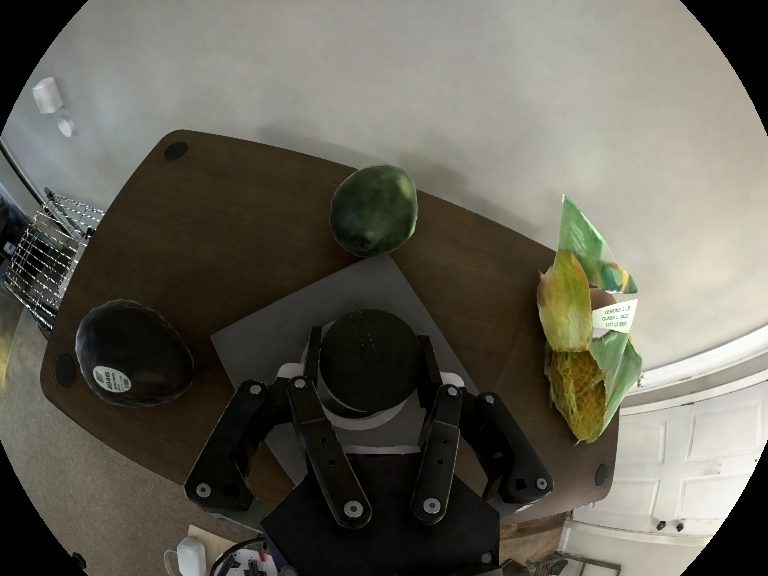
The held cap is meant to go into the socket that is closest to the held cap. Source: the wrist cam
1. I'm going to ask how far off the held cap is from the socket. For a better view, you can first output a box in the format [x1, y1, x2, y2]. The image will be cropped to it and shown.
[270, 250, 460, 440]
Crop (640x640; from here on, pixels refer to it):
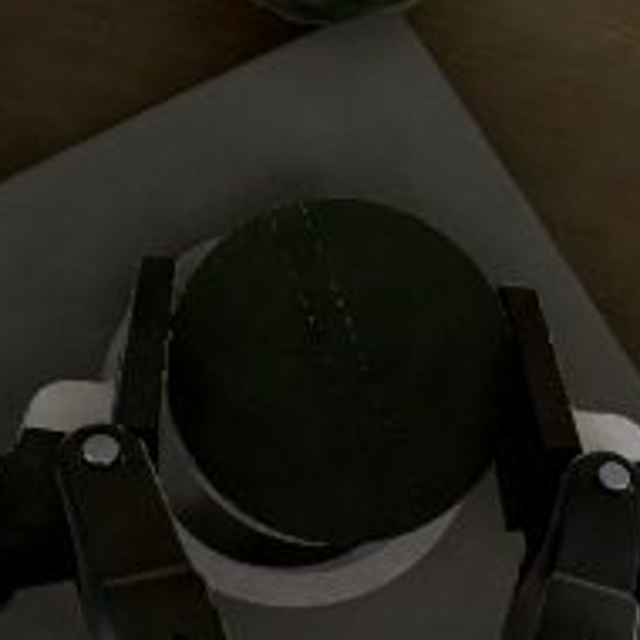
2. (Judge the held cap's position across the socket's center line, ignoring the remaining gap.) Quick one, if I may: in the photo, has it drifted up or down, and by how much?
Up, 4.2 mm
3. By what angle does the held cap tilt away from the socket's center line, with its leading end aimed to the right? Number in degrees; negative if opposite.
5
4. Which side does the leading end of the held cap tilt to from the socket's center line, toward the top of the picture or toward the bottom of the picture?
down
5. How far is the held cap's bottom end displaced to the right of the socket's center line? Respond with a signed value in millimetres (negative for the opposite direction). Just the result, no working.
4.2
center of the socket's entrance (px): (297, 413)
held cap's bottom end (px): (326, 387)
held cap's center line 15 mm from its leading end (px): (339, 372)
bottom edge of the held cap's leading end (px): (326, 546)
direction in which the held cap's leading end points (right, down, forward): [-0.19, 0.42, 0.89]
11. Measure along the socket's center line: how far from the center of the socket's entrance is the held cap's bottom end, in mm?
Hard to tell when looking along the axis: roughly 0 to 12 mm. A side view would settle it.
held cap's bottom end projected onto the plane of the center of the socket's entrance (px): (320, 391)
